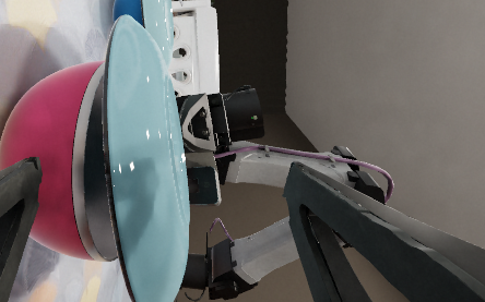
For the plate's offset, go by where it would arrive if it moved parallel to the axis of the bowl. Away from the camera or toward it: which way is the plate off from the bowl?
away
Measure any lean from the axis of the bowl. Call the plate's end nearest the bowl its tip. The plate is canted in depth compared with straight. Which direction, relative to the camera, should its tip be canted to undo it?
Away from the camera
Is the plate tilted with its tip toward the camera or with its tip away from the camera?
It's tilted 2° with its tip toward the camera.
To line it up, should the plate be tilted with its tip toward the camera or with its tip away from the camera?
Tilt it 2° with its tip away from the camera.
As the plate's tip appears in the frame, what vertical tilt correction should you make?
Tip tilted up
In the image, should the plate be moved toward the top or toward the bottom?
Bottom
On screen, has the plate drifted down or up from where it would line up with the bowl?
Up
